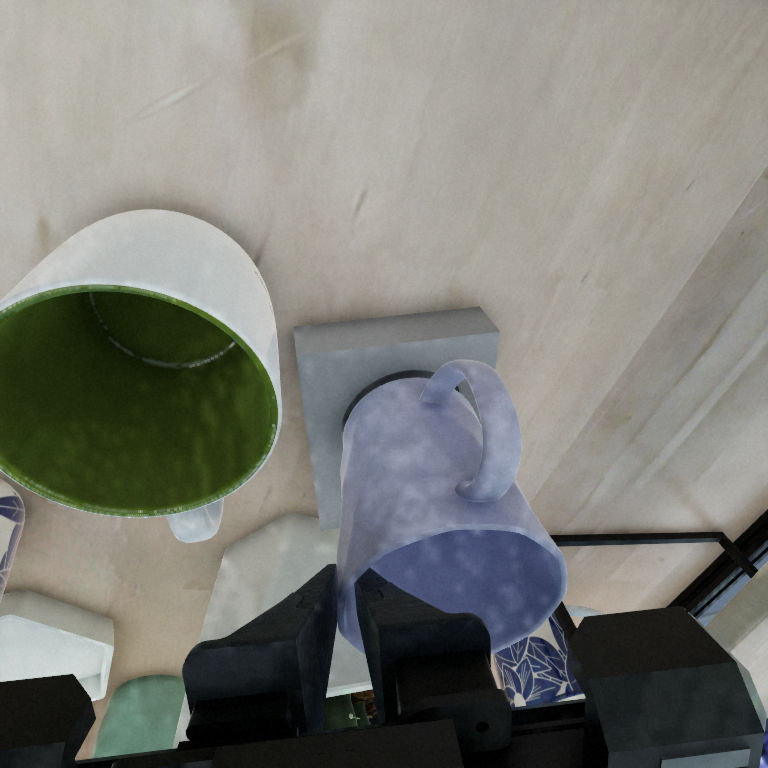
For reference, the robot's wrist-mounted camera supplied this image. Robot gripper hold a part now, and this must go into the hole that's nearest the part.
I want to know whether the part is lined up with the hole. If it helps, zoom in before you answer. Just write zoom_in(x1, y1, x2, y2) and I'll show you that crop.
zoom_in(170, 250, 640, 720)
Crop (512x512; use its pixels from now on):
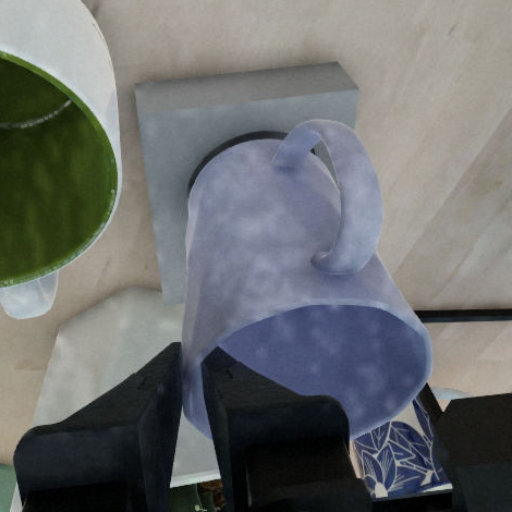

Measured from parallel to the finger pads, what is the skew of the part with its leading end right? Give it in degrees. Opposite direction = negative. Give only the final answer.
-1

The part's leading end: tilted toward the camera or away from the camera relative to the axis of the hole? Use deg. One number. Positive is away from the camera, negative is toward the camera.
2

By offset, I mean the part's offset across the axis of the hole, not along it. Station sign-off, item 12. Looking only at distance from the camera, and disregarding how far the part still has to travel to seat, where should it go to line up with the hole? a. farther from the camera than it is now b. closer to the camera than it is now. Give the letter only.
a

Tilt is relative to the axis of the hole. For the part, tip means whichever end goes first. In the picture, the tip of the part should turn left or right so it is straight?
left

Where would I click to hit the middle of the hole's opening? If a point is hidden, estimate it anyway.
(256, 190)

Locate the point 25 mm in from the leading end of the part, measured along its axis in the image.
(269, 232)

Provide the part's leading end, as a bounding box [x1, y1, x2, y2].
[190, 138, 328, 248]

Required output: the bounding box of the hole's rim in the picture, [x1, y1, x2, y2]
[187, 131, 324, 242]

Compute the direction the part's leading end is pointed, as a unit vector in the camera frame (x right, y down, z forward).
[-0.12, -0.55, 0.83]

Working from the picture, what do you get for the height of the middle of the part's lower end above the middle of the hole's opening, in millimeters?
12.8

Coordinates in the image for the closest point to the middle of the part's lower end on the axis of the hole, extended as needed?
(262, 206)

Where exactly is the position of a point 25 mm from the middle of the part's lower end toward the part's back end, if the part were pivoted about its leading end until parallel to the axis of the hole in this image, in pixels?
(273, 232)

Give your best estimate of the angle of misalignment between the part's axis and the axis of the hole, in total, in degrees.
5
